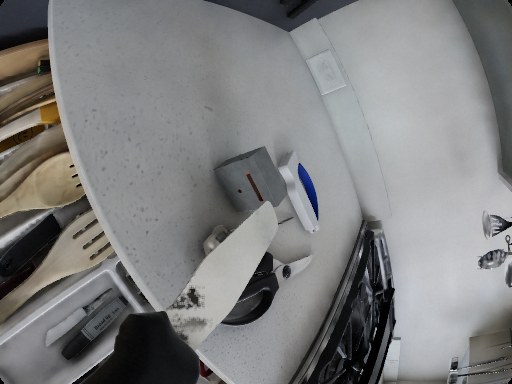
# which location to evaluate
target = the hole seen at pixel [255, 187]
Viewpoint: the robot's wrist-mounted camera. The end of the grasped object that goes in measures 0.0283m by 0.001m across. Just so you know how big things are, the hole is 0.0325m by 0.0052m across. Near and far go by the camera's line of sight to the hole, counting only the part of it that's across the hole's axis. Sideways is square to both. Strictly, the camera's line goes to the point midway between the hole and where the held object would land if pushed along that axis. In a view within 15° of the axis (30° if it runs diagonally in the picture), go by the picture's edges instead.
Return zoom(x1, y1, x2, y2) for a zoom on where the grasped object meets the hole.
zoom(210, 160, 360, 310)
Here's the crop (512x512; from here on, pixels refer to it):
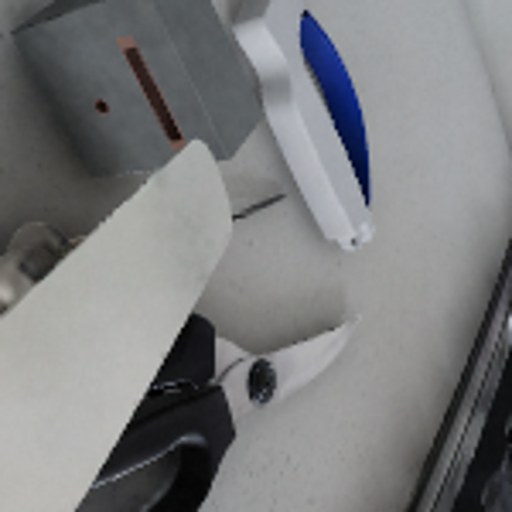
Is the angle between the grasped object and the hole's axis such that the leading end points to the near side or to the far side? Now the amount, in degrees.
far side, 24 degrees
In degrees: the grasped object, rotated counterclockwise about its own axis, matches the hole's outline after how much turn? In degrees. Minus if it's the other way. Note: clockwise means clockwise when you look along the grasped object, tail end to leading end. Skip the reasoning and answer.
-1
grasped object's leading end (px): (219, 177)
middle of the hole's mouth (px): (153, 95)
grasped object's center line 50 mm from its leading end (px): (167, 250)
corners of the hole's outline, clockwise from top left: (122, 50), (135, 46), (183, 139), (170, 141)
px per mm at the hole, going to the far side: 2.4
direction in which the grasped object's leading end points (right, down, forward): [0.29, -0.22, 0.93]
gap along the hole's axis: 19.0 mm
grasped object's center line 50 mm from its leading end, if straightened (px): (121, 304)
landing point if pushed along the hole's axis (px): (248, 138)
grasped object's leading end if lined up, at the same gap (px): (119, 129)
